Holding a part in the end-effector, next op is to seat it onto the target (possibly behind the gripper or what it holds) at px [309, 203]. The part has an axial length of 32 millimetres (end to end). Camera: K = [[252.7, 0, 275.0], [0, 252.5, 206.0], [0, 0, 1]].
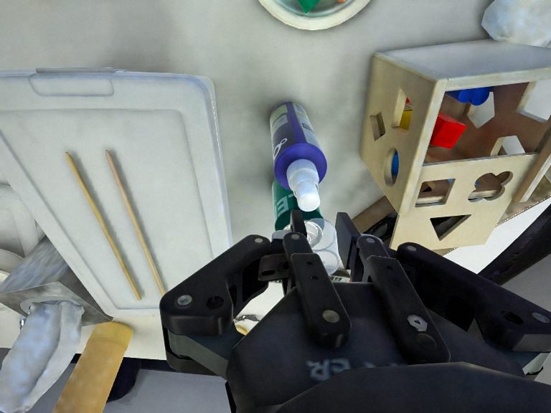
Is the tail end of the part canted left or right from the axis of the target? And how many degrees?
Left, 1°

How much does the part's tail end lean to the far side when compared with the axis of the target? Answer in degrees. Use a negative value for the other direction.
-15

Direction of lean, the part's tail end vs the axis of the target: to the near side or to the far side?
Near side
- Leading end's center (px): (317, 234)
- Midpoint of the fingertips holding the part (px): (316, 223)
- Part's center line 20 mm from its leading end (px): (320, 251)
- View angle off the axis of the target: 39°
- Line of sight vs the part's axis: 32°
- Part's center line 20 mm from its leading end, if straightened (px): (322, 257)
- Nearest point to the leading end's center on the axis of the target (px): (317, 234)
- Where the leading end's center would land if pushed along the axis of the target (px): (309, 203)
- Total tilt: 15°
